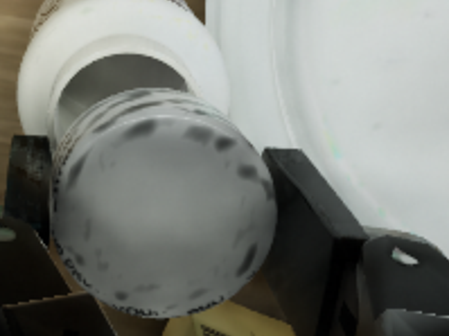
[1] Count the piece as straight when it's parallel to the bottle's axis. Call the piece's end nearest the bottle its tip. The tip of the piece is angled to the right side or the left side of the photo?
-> It is angled to the left side.
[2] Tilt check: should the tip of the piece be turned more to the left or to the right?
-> right
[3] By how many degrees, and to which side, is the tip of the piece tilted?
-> 3.2° to the left
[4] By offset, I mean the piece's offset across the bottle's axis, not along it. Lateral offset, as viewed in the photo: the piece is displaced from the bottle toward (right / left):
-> Right
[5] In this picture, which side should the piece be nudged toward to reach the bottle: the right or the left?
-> It should be nudged toward the left.
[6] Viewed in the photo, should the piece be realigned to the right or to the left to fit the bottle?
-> Left
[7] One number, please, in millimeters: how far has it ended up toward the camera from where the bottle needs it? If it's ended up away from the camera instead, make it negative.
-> -10.7 mm
